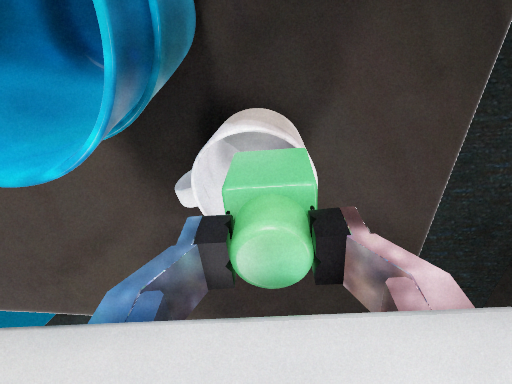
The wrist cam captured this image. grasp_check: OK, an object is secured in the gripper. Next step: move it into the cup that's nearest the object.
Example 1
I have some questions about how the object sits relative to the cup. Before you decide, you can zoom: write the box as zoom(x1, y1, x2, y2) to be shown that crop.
zoom(120, 0, 420, 300)
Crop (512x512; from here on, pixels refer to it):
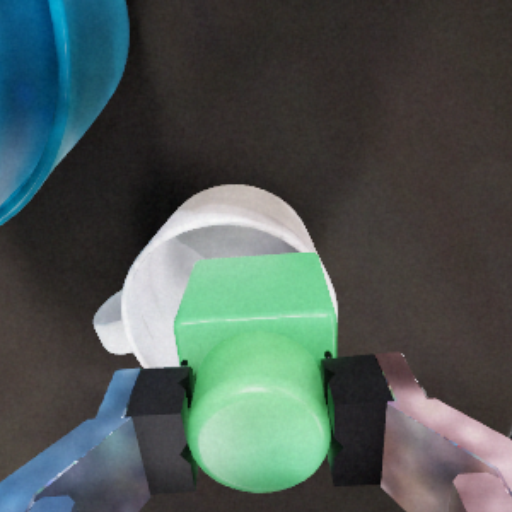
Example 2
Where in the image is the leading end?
(259, 310)
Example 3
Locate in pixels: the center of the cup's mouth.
(226, 323)
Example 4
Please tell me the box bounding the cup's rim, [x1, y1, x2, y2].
[127, 225, 329, 402]
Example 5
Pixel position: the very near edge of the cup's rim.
(233, 225)
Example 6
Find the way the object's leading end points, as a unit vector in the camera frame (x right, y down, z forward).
[0.05, -0.46, 0.88]
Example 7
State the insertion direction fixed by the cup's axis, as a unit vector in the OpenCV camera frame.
[0.06, -0.53, 0.84]
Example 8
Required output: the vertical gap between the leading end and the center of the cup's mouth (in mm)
8.2
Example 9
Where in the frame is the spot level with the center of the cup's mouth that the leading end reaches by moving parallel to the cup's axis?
(259, 296)
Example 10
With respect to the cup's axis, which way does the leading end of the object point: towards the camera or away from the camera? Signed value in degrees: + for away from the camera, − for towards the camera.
5
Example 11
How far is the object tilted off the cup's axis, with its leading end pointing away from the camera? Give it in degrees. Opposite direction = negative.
5
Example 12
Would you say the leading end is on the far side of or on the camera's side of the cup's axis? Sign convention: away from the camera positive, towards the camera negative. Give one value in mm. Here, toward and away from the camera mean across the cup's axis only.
-9.7
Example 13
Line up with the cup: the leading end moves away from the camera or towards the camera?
Away
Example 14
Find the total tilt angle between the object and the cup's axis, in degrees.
5
